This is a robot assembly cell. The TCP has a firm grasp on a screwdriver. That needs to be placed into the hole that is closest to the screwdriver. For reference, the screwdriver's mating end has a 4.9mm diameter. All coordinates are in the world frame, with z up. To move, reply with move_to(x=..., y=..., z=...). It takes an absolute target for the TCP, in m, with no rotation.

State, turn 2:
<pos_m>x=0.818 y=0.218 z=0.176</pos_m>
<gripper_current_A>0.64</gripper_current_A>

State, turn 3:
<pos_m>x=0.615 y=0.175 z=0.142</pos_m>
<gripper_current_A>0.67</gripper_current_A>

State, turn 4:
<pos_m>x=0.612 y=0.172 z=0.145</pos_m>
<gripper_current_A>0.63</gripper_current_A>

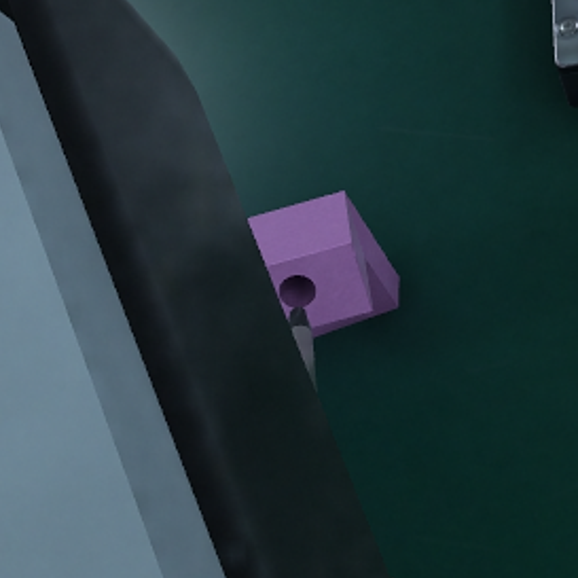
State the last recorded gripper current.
0.63 A

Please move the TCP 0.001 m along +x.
move_to(x=0.613, y=0.172, z=0.145)

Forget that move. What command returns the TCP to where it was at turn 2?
move_to(x=0.818, y=0.218, z=0.176)
